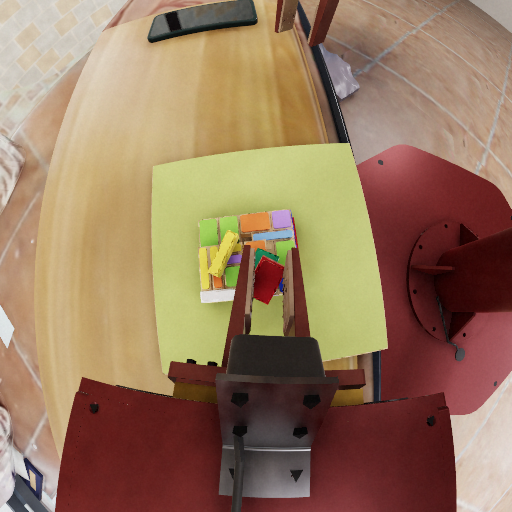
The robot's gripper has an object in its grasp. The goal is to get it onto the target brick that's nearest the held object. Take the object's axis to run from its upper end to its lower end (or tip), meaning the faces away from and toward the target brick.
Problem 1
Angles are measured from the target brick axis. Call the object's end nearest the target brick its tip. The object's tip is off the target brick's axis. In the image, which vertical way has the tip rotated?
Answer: Up

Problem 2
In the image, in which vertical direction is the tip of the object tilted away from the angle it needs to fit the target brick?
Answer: Up

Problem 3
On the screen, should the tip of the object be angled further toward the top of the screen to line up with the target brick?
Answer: No

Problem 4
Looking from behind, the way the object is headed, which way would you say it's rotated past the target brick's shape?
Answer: Clockwise.

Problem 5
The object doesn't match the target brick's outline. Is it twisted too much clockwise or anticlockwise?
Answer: clockwise

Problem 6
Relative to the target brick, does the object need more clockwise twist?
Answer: No.

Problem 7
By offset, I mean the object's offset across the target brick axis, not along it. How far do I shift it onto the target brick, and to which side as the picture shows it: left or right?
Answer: 4.4 mm to the left

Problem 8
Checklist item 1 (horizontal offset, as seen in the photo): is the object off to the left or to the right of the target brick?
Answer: Right

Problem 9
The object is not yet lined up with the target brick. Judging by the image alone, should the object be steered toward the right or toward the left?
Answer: Toward the left

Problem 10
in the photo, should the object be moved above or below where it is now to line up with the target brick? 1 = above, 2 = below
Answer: 1
